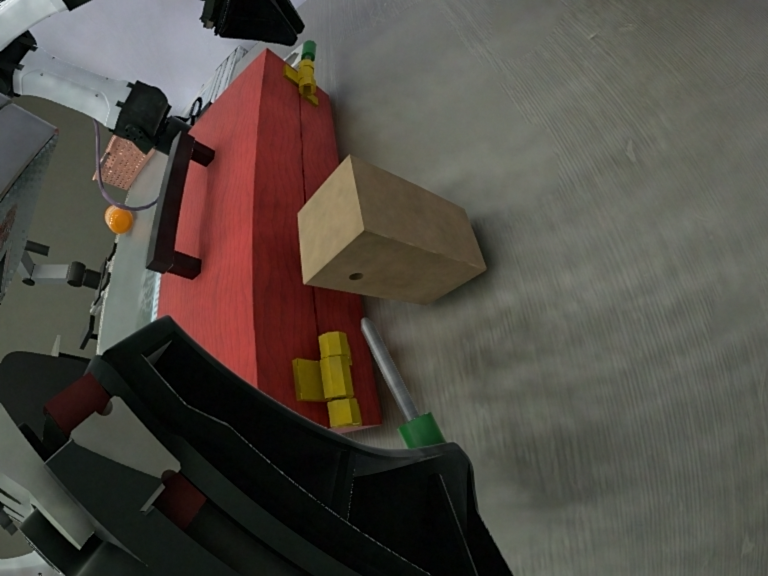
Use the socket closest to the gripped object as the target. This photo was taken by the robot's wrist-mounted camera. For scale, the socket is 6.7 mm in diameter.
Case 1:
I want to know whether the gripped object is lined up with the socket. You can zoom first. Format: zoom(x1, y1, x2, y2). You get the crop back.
zoom(240, 260, 410, 430)
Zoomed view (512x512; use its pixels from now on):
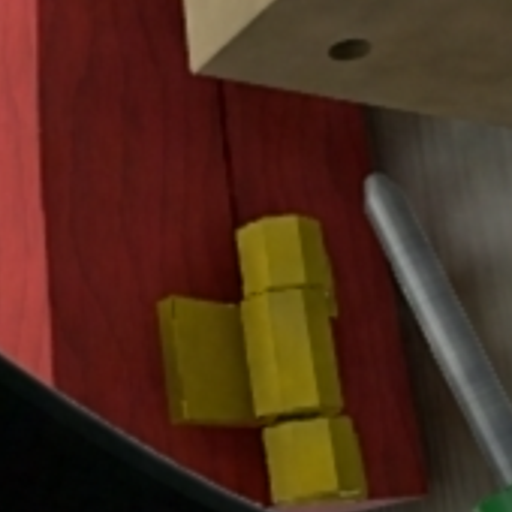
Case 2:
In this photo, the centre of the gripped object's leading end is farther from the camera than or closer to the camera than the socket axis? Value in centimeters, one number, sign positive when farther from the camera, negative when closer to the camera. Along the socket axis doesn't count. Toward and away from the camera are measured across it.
0.4
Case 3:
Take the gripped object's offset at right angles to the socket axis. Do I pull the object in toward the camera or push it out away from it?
Pull it in toward the camera, 4 mm.
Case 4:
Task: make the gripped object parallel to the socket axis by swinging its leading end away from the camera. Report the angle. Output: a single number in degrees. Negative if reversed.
-1
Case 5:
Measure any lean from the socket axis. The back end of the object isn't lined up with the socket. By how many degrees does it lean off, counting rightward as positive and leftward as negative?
+14°
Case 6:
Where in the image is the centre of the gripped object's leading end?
[373, 177]
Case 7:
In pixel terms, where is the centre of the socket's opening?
[349, 49]
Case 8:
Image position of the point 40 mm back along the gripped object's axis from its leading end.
[496, 428]
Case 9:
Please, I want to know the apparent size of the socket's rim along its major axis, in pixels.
45 px
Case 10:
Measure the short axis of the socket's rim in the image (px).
21 px
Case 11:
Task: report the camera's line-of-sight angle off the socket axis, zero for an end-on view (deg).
62°
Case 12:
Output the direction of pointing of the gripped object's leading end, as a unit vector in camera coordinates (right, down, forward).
[-0.42, -0.81, 0.41]
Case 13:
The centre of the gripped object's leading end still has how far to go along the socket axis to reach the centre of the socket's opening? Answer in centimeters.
1.9 cm
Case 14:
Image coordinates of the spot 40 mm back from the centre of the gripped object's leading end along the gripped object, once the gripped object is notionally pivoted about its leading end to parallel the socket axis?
[424, 452]
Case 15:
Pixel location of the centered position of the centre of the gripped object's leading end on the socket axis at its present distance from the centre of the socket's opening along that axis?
[370, 166]
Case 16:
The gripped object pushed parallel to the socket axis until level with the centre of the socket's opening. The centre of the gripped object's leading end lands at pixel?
[352, 63]
